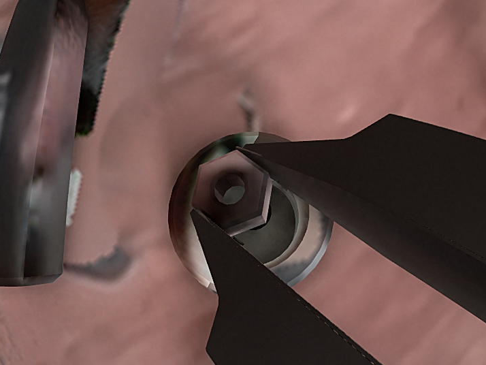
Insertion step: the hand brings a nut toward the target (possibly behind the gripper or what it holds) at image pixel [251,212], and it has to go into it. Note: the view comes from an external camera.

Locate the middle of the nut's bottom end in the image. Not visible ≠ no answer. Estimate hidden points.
[237, 200]
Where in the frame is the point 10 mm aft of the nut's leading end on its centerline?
[228, 188]
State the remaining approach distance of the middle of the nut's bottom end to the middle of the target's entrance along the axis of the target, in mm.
Hard to tell when looking along the axis: probably 0 to 7 mm. A look from the side would settle it.
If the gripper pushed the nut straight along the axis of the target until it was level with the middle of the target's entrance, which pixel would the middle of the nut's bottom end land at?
[238, 202]
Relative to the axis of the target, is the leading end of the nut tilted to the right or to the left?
Right
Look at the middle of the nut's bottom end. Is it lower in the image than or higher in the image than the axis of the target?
Higher
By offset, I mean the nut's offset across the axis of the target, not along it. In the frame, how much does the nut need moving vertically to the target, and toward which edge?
2.4 mm, toward the bottom edge
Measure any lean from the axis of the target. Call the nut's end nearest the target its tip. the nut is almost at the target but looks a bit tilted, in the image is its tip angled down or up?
its tip is angled down.
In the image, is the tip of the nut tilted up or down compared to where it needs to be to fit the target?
down
